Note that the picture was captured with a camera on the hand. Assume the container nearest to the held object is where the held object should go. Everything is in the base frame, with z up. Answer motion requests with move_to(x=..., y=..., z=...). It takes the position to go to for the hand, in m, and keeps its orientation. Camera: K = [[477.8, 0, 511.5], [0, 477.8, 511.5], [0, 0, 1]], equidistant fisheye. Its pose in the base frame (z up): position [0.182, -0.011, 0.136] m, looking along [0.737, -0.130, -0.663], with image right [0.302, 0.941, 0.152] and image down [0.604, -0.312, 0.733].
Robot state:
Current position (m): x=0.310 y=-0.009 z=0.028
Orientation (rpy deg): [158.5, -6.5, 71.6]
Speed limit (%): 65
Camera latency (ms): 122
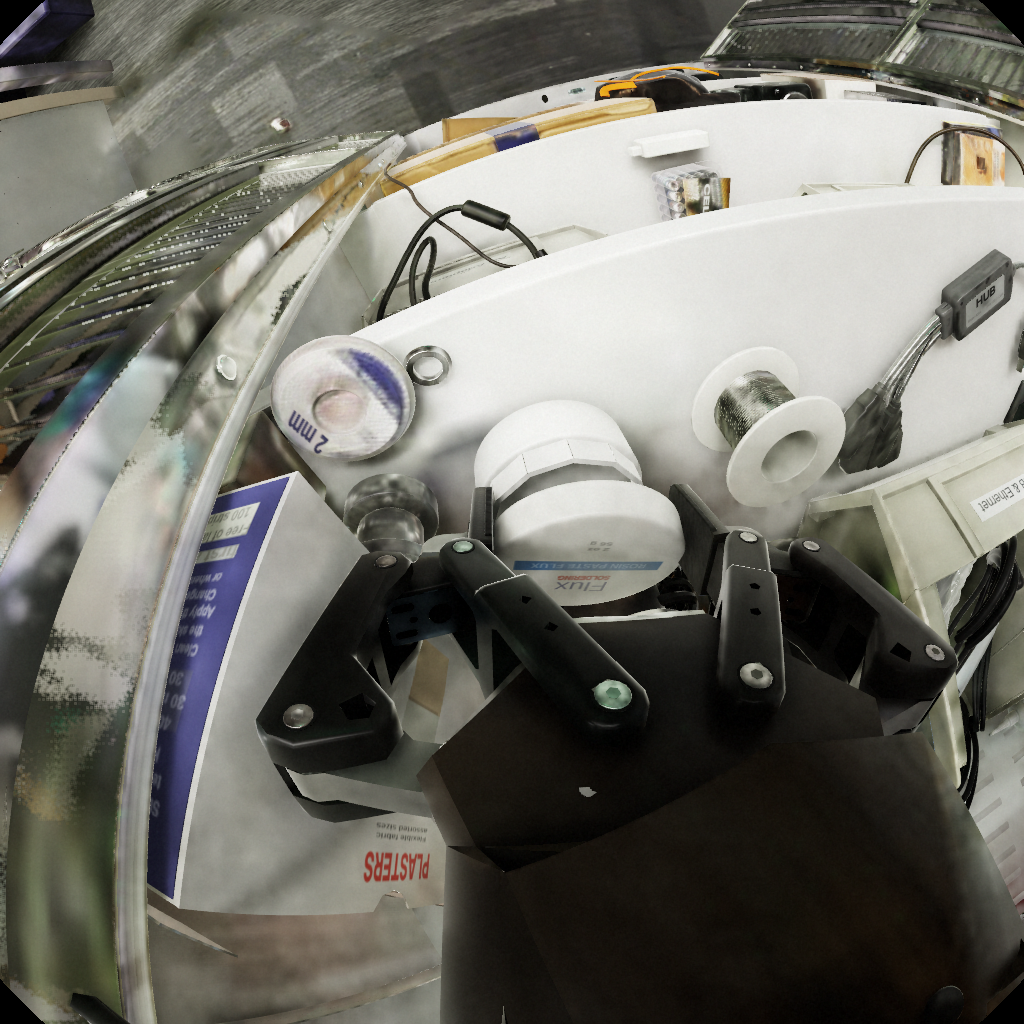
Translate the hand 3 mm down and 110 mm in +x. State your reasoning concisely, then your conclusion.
Now at x=0.310 y=-0.009 z=0.028
Move by x=0.110 y=0.000 z=-0.003
x: 0.310 + 0.110 = 0.420
y: -0.009 + 0.000 = -0.009
z: 0.028 - 0.003 = 0.025
So: move_to(x=0.420, y=-0.009, z=0.025)

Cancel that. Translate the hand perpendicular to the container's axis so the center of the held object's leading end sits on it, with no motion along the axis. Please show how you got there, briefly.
Now at x=0.310 y=-0.009 z=0.028
Move by x=0.001 y=-0.004 z=0.000
x: 0.310 + 0.001 = 0.311
y: -0.009 - 0.004 = -0.013
z: 0.028 + 0.000 = 0.028
So: move_to(x=0.311, y=-0.013, z=0.028)

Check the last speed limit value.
65%
